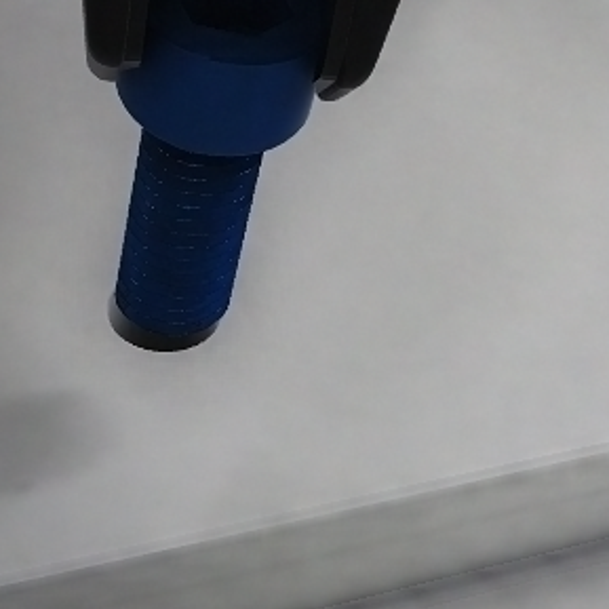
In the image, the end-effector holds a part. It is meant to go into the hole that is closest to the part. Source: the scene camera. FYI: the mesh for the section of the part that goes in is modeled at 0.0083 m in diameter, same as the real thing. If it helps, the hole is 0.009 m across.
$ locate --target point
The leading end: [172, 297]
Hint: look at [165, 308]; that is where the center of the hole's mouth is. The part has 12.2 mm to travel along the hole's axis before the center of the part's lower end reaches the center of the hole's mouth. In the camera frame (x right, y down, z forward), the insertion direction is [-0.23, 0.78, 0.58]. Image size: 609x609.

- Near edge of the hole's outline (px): [160, 350]
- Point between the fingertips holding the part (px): [235, 79]
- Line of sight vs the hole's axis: 43 degrees
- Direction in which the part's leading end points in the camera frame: [-0.30, 0.76, 0.58]
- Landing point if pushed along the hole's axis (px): [159, 407]
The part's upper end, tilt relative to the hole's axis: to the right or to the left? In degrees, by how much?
Right, 4 degrees
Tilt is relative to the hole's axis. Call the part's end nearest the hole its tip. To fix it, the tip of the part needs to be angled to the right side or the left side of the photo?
It needs to be angled to the right side.
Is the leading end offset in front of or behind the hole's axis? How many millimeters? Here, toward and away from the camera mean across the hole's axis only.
In front, 10.4 mm
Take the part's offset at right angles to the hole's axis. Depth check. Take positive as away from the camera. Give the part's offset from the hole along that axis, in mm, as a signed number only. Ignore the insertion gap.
-10.4
